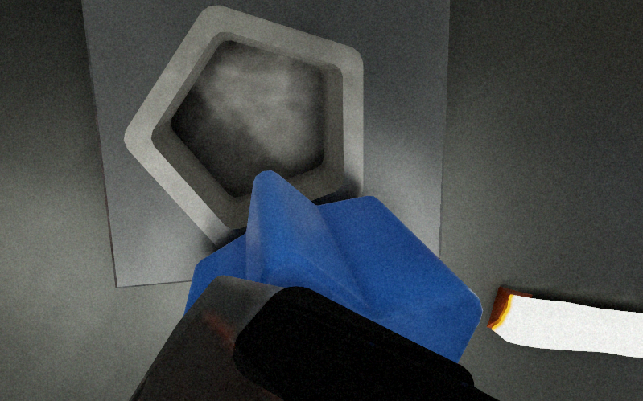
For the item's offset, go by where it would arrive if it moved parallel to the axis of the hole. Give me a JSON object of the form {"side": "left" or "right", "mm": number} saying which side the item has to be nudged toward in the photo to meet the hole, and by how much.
{"side": "left", "mm": 0.6}

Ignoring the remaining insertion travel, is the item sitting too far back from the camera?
Yes.

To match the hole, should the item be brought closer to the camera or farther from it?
Closer
